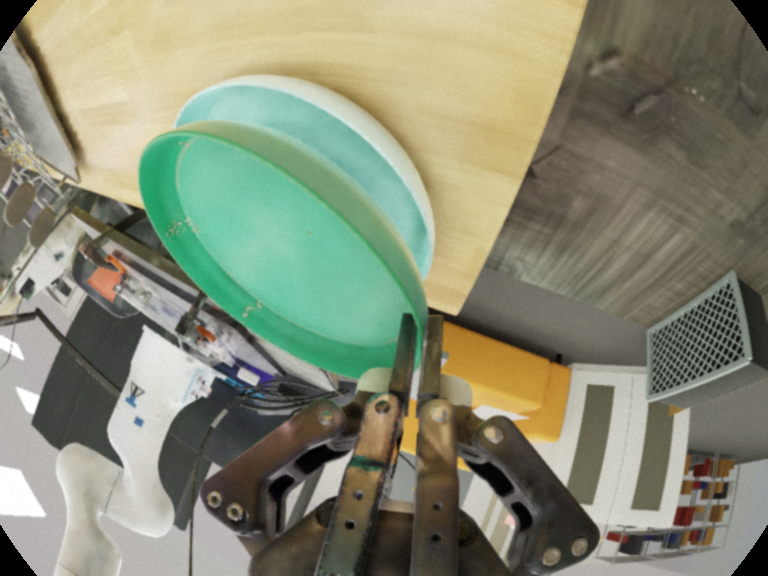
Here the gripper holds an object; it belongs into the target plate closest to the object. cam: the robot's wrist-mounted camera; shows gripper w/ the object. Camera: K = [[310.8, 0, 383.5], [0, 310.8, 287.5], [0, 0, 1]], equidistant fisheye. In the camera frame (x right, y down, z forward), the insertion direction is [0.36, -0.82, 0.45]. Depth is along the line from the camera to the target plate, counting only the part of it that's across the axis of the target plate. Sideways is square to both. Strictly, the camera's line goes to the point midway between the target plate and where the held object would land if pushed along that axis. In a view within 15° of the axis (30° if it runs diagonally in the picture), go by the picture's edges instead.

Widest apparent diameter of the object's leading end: 297 px
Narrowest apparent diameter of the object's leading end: 155 px
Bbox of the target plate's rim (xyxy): [174, 86, 428, 301]
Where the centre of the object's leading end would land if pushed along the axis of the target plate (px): [302, 226]
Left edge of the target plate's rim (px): [173, 145]

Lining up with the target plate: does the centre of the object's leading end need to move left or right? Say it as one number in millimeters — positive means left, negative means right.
11.3

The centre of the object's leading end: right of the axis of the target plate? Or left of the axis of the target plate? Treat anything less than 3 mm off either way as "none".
Right
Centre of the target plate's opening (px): [283, 220]
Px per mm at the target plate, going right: 1.6
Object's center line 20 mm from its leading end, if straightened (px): [264, 287]
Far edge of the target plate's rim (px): [259, 263]
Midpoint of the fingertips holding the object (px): [421, 328]

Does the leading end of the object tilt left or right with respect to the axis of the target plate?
Right

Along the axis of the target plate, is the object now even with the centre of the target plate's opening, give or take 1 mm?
No
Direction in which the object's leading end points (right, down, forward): [0.40, -0.75, 0.53]
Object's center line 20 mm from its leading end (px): [261, 284]

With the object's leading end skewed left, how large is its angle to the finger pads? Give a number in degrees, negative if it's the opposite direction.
-15.1

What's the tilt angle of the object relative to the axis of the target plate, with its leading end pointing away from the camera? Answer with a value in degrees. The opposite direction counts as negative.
3.6

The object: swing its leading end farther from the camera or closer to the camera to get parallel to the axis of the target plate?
Closer
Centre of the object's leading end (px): [281, 258]
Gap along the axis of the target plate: 24.2 mm
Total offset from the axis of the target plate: 13.4 mm
